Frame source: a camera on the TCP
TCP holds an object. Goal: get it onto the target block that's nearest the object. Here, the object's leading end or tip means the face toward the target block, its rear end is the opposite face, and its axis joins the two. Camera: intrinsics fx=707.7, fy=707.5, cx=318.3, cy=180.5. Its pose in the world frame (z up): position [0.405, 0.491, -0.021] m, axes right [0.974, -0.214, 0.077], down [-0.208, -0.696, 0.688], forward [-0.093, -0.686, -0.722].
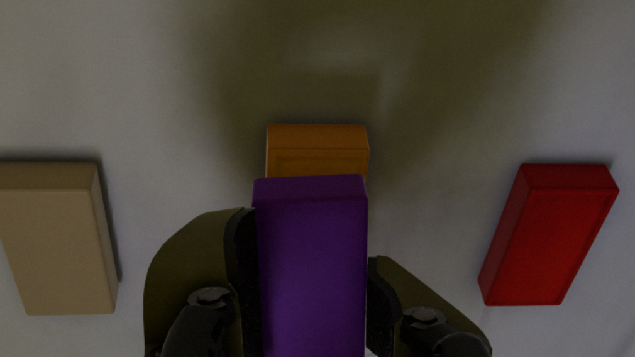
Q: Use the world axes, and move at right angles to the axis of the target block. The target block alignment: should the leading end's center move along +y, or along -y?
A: -y
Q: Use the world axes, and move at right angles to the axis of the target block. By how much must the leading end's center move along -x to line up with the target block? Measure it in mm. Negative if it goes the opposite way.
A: 3.2
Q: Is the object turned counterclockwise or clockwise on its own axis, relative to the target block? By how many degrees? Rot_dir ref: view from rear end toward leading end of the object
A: 4.2° counterclockwise
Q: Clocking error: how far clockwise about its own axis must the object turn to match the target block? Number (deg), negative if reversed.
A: 4.2
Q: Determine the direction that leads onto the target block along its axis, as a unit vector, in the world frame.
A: [0.00, 0.00, -1.00]
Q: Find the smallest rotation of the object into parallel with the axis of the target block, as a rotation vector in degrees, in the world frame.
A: [13, -2, 0]
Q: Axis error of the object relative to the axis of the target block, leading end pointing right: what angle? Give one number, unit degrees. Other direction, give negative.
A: 0.4
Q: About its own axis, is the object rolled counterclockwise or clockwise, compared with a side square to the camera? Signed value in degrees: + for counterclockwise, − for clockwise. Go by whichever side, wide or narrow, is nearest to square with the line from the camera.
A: -2.3
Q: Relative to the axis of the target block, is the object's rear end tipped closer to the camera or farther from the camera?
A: Closer
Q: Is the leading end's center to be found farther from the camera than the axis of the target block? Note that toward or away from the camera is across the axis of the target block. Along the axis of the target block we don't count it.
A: No
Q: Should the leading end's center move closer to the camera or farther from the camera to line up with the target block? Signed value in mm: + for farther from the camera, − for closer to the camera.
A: 19.0
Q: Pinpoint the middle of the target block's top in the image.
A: [309, 255]
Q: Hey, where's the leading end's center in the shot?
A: [310, 264]
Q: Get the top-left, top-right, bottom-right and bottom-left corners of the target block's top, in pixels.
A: [266, 149], [372, 150], [341, 334], [261, 336]
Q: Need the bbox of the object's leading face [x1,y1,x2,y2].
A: [252, 171, 363, 344]
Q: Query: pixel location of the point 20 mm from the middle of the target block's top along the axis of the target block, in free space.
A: [314, 305]
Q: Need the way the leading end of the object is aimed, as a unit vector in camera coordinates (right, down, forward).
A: [-0.06, -0.51, 0.86]
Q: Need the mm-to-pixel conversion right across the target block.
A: 3.1
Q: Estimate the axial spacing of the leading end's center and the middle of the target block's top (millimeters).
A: 19.4
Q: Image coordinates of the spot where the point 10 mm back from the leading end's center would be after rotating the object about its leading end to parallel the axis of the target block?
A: [312, 292]
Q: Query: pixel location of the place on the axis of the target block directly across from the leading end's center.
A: [313, 304]
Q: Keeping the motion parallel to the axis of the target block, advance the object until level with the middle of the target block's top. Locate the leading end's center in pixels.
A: [305, 215]
